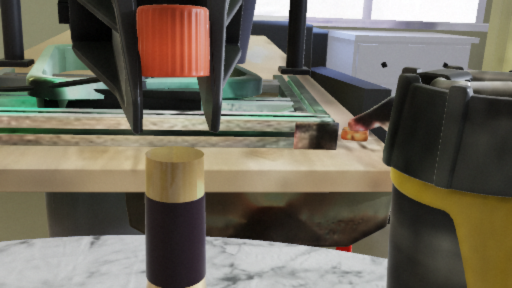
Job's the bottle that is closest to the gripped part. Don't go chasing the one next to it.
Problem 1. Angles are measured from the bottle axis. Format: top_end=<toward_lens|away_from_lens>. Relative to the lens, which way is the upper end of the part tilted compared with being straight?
top_end=away_from_lens
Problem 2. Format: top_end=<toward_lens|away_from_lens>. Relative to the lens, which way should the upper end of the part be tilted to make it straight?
top_end=toward_lens
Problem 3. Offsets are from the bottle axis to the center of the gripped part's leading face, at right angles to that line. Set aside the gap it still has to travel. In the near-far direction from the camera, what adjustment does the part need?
Move it farther from the camera.
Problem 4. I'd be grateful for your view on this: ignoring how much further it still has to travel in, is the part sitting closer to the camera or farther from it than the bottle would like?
closer
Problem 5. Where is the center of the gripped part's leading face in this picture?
[174, 75]
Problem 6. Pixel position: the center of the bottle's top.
[174, 153]
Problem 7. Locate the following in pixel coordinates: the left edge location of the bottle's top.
[144, 153]
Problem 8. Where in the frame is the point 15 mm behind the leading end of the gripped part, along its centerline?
[173, 29]
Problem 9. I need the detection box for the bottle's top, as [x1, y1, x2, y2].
[145, 145, 203, 162]
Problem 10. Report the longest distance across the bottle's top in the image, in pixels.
59
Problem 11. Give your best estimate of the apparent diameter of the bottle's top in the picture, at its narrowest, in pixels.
16
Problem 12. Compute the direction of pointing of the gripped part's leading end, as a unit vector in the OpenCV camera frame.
[0.00, 0.98, 0.18]
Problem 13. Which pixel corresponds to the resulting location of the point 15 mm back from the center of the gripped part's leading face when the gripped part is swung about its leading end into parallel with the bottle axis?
[174, 29]
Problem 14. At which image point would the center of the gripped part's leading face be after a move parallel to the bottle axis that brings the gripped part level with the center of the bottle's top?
[174, 155]
